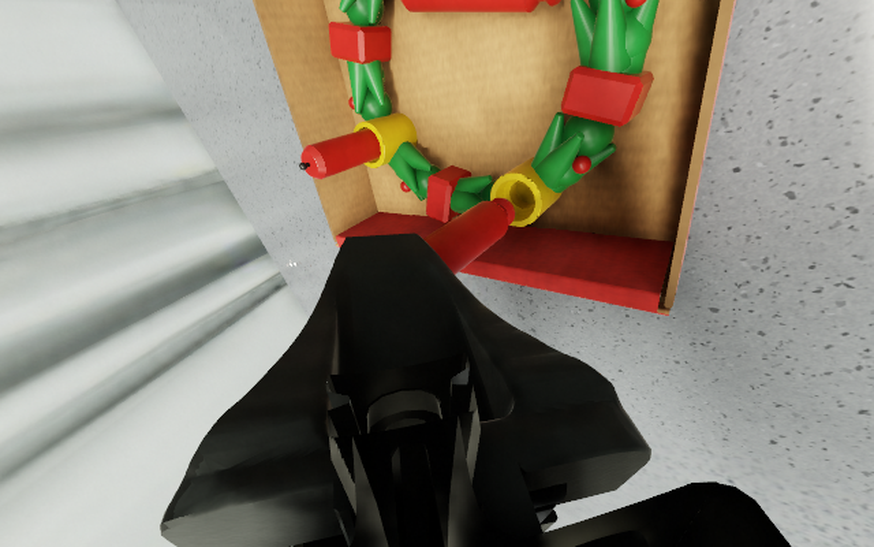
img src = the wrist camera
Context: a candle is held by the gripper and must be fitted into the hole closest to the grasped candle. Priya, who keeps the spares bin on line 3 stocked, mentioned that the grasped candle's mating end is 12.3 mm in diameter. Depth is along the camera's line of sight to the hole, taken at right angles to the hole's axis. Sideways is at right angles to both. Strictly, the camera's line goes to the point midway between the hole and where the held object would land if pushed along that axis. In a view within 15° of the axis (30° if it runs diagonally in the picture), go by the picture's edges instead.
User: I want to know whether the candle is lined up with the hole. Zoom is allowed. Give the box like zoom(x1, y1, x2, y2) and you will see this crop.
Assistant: zoom(440, 140, 580, 280)
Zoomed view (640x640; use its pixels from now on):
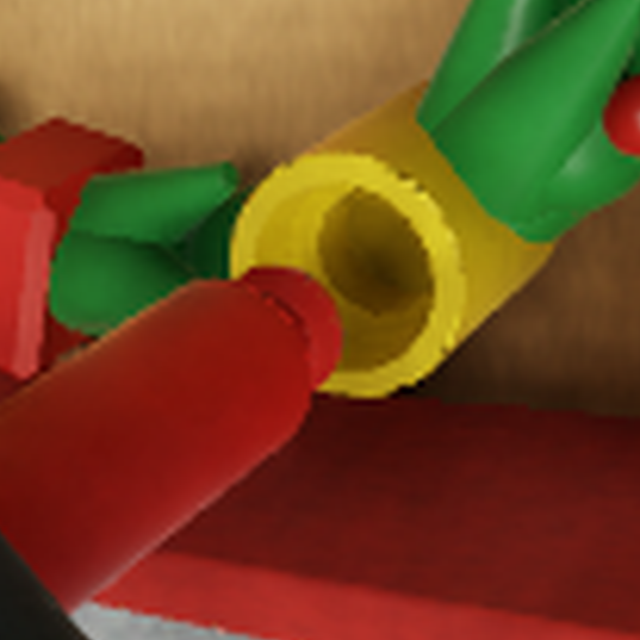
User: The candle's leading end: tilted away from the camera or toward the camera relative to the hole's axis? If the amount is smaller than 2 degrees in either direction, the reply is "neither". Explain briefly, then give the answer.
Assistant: If it were straight, the candle would be seen about 34° from end-on
It's seen about 38° from end-on
Its rear end leans 38 - 34 = 4° away from the camera, so its leading end points toward the camera
=> toward
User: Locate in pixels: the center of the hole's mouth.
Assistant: (340, 279)
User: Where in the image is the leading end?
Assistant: (289, 323)
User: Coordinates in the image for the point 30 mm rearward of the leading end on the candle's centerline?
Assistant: (93, 465)
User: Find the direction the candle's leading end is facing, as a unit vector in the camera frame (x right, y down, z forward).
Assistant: [0.63, -0.48, 0.61]
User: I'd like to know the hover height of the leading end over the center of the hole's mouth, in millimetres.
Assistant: 11.5 mm
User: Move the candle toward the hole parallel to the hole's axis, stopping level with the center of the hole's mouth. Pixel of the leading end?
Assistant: (346, 280)
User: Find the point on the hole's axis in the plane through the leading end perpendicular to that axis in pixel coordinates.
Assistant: (284, 323)
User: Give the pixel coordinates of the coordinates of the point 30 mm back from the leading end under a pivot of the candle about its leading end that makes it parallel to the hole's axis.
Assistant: (110, 462)
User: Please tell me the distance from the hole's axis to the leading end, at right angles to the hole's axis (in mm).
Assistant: 0.5 mm
